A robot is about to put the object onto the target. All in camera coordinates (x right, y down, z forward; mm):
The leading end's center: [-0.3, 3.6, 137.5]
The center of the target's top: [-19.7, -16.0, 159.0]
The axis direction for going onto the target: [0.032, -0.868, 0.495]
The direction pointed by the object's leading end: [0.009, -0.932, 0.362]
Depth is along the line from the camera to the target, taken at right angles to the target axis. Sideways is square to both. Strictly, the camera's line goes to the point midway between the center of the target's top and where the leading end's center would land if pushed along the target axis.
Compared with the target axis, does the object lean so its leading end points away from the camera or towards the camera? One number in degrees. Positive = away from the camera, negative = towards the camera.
-8
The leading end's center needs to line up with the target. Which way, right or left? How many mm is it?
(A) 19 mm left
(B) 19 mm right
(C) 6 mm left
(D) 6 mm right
A
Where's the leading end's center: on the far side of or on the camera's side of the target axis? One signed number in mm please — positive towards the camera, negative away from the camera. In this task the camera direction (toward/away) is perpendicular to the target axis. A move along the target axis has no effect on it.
+11
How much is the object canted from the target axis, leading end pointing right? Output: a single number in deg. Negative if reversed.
-2
